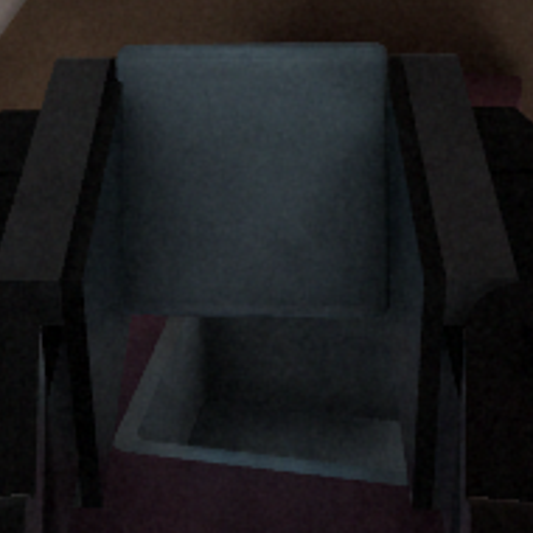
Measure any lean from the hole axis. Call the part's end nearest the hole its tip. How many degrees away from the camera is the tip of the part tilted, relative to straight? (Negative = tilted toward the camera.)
-24°

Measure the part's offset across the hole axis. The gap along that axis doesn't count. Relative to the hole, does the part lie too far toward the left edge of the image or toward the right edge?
It lies too far toward the left edge.
